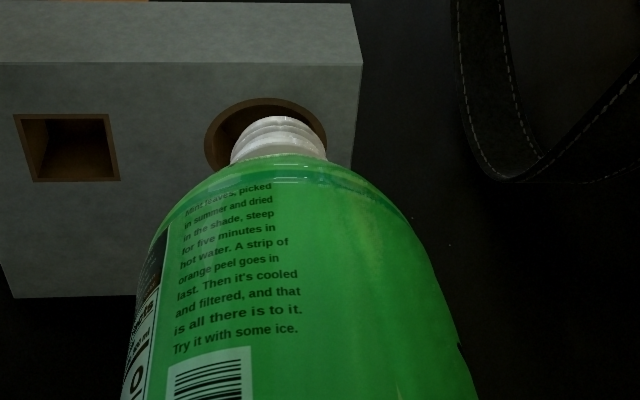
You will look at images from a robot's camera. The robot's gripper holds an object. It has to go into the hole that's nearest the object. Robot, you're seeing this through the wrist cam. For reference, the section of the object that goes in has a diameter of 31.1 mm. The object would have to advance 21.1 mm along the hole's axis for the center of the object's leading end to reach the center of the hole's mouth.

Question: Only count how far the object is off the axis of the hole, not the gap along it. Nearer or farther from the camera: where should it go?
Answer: farther

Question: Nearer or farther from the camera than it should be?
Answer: nearer

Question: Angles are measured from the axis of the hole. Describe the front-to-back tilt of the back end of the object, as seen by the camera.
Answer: Leaning toward the camera

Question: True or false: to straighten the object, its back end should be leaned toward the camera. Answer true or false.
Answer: false
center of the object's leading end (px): (278, 152)
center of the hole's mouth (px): (265, 147)
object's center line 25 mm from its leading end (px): (280, 200)
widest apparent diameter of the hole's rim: 107 px
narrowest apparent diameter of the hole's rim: 81 px
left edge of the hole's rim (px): (212, 150)
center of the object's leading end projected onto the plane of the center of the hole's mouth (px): (275, 109)
